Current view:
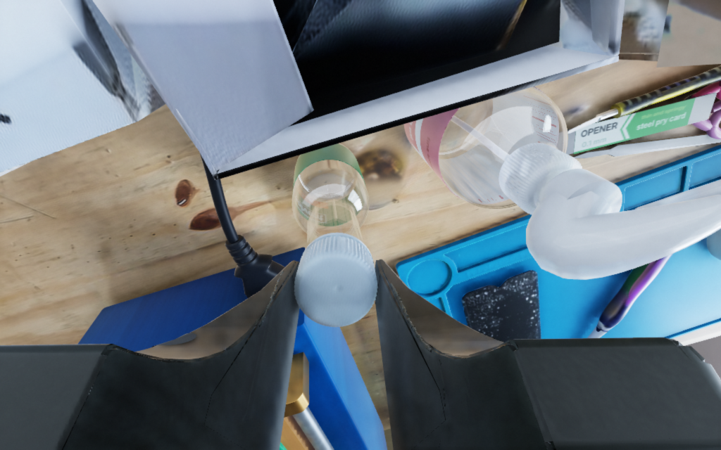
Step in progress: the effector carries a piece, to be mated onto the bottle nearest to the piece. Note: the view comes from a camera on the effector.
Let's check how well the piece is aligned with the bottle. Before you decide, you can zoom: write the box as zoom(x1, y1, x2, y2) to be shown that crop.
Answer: zoom(260, 210, 410, 360)
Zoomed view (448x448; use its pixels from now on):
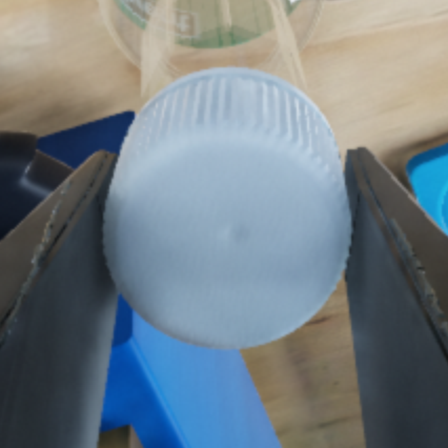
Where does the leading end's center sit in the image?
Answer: (230, 171)
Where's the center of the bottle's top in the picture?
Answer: (225, 97)
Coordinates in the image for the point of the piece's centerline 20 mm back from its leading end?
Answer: (227, 232)
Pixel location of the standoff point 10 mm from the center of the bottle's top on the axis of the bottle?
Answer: (229, 132)
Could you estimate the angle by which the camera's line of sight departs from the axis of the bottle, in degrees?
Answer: 33 deg
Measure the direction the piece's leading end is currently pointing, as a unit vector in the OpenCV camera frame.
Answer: [-0.04, -0.27, 0.96]
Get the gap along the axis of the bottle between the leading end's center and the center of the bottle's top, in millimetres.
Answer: 18.6 mm
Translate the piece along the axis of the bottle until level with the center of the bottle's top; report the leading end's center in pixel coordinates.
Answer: (222, 101)
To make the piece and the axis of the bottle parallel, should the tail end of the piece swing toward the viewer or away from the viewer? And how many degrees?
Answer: Away, 15 deg
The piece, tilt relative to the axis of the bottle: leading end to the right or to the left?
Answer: Right
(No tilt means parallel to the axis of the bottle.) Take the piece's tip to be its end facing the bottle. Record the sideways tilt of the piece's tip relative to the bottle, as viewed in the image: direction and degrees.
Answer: Right, 4°
